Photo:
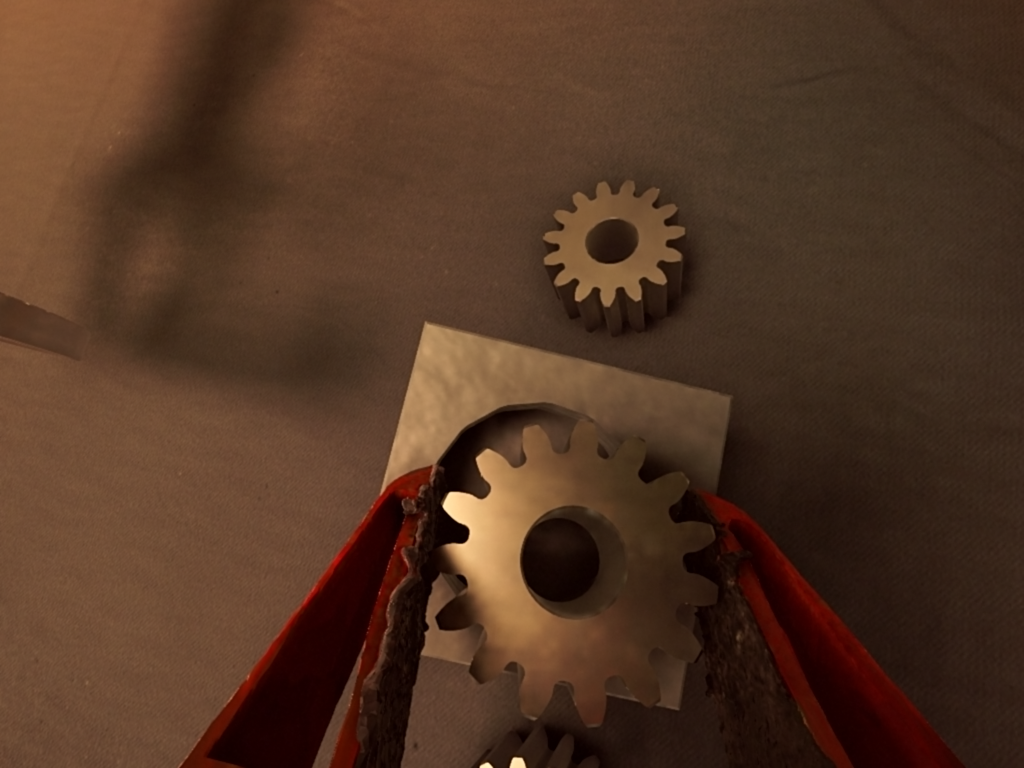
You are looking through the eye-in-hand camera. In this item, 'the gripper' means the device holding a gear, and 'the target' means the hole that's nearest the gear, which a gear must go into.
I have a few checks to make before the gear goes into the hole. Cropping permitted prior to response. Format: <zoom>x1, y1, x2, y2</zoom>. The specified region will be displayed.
<zoom>260, 190, 830, 760</zoom>
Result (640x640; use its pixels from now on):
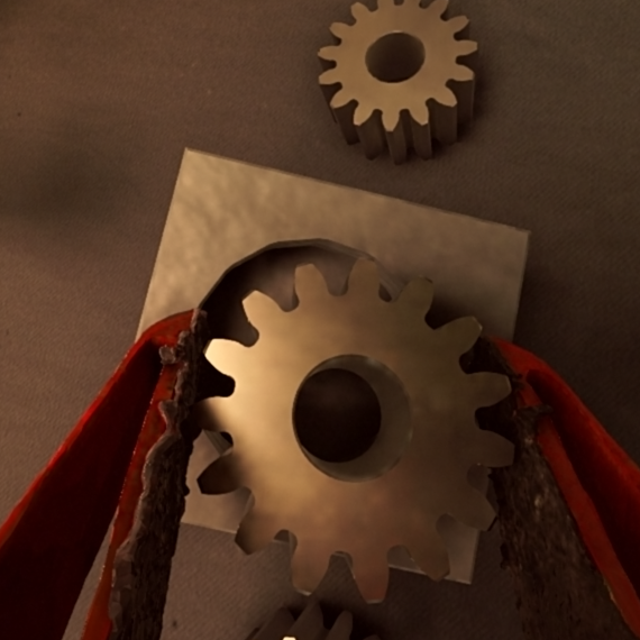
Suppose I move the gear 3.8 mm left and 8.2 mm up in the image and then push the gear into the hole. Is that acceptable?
Not yet. Swing the gear's tail end 4° right and 10° down in the image, pivoting on its leading end. Then make that move, and slide it straight in.
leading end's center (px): [335, 414]
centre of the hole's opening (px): [309, 361]
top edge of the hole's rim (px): [309, 237]
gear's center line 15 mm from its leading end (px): [345, 415]
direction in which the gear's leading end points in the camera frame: [-0.01, 0.30, 0.96]
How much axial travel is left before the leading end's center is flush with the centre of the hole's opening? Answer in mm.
Hard to tell from nearly end-on: probably 0 to 7 mm. A side view would settle it.
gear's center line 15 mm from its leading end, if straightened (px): [352, 433]
